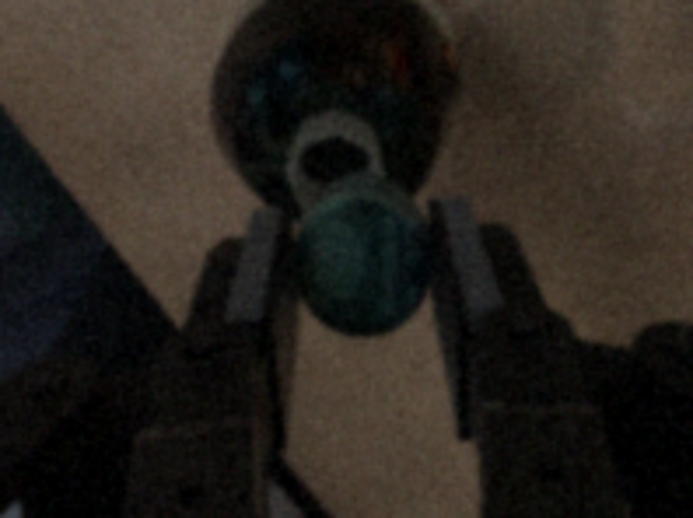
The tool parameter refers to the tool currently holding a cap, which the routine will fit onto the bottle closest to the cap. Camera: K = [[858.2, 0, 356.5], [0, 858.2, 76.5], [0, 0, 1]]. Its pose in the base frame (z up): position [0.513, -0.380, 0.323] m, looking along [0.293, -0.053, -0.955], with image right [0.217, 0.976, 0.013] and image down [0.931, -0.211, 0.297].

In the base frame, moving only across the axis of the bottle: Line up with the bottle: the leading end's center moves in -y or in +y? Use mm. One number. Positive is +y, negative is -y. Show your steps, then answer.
Move right ≈ -5.2 mm, along [0.22, 0.98, 0.00]
Move away from the camera ≈ -3.2 mm, along [0.98, -0.22, 0.00]
y: -5.2 × 0.98 + -3.2 × -0.22 = -4.4 mm
Answer: -4.4
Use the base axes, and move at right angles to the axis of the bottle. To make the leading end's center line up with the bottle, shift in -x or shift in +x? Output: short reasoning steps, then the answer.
Move right ≈ -5.2 mm, along [0.22, 0.98, 0.00]
Move away from the camera ≈ -3.2 mm, along [0.98, -0.22, 0.00]
x: -5.2 × 0.22 + -3.2 × 0.98 = -4.3 mm
Answer: -x
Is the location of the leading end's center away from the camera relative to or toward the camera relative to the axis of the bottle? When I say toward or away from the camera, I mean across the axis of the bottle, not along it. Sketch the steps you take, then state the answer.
Leading end at x=362, y=240, bottle at x=334, y=174
Gap along the axis ≈ 21.7 mm
Pushed straight on, it lands at x=360, y=189
Its miss has a component of 14.6 px away from the camera
Scale that way ≈ 4.52 px/mm
Offset = 14.6 / 4.52 = 3.2 mm
Answer: Away
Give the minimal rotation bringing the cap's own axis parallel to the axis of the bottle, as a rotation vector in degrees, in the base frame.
[1, 12, 0]
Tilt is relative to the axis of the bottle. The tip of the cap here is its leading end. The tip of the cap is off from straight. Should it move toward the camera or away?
toward
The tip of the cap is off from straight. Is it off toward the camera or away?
away
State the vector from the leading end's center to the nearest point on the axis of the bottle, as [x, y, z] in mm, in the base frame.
[-4.3, -4.4, 0.0]
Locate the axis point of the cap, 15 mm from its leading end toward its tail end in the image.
x=361, y=267
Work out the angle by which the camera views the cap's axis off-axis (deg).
17°
